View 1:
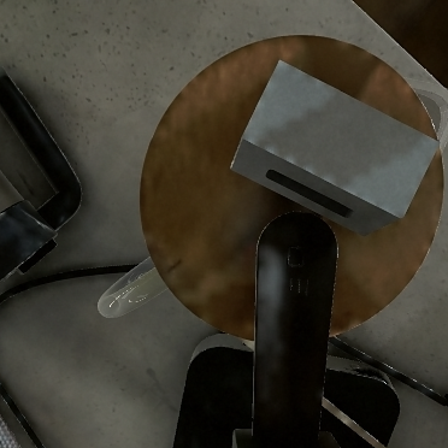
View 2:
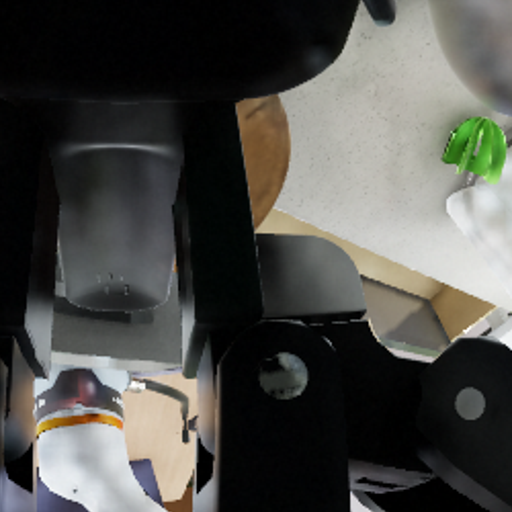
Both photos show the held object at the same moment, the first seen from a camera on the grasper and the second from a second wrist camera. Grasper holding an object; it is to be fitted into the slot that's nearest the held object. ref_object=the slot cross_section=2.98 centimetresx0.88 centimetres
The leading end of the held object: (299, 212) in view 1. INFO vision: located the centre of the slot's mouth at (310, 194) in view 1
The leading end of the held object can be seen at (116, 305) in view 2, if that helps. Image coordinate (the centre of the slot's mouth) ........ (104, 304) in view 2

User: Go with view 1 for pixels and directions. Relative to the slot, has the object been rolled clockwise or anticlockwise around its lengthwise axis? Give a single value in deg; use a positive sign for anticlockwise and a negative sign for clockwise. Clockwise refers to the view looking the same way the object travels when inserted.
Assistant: 1
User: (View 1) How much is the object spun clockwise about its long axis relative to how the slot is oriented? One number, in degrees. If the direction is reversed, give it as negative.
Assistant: -1
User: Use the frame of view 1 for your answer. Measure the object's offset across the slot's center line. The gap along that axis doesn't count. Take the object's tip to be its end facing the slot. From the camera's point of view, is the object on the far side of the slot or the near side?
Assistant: The near side
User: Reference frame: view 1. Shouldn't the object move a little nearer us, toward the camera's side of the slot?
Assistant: No
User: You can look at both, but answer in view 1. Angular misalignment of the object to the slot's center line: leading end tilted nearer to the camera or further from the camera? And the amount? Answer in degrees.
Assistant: nearer, 5°
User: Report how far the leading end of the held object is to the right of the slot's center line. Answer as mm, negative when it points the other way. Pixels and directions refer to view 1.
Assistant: 0
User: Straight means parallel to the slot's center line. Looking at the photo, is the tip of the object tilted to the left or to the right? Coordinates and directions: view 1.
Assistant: To the left.
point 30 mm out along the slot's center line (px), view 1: (266, 281)
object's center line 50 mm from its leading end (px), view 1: (288, 375)
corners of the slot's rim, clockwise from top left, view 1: (269, 167), (358, 212), (347, 219), (264, 176)
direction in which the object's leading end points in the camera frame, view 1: [0.06, -1.00, -0.05]
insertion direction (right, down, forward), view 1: [0.44, -0.90, -0.01]
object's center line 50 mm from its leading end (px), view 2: (118, 241)
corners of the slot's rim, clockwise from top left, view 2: (52, 280), (154, 296), (153, 326), (49, 312)
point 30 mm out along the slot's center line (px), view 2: (155, 280)
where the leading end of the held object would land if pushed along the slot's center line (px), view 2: (105, 310)
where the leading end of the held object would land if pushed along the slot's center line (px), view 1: (309, 192)
